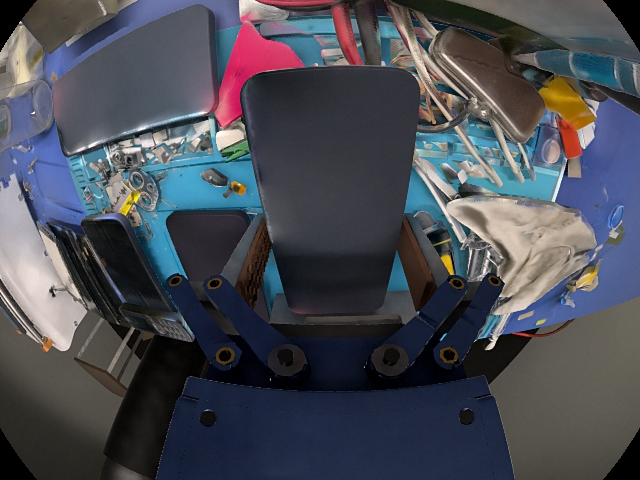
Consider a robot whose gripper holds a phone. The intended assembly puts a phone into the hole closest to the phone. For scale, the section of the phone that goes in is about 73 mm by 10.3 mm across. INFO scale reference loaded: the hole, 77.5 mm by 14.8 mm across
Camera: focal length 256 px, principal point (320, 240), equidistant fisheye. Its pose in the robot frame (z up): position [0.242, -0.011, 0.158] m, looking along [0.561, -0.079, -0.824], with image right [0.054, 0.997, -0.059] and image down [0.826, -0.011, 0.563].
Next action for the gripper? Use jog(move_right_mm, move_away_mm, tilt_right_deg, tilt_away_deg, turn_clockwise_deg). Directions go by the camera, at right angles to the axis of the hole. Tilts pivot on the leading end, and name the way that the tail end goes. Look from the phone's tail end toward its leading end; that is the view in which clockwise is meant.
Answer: jog(14.1, -11.2, -1, 9, 1)
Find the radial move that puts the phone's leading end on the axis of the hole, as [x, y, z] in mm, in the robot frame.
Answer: [0.0, 13.8, 11.5]
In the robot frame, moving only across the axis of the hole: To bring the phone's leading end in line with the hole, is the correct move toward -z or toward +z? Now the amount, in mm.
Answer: +z, 11.5 mm
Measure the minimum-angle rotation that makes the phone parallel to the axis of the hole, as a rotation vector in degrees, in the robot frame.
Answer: [0, -9, 0]
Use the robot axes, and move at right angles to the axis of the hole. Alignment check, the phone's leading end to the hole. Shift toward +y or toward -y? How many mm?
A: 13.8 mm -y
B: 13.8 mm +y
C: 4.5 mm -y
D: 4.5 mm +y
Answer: B
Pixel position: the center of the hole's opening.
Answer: (353, 323)
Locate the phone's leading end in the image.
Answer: (335, 308)
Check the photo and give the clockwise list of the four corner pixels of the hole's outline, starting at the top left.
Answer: (304, 316), (400, 313), (403, 328), (303, 331)
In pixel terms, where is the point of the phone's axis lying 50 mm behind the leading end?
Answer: (335, 267)
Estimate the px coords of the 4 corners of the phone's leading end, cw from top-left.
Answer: (297, 304), (374, 301), (375, 311), (296, 314)
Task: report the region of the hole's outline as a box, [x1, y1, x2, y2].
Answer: [303, 313, 403, 331]
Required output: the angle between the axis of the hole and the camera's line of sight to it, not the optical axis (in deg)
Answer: 37 degrees
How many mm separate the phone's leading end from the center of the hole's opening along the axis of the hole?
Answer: 4.9 mm
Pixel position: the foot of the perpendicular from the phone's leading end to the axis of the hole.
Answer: (353, 319)
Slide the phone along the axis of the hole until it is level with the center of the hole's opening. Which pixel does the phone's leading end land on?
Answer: (336, 312)
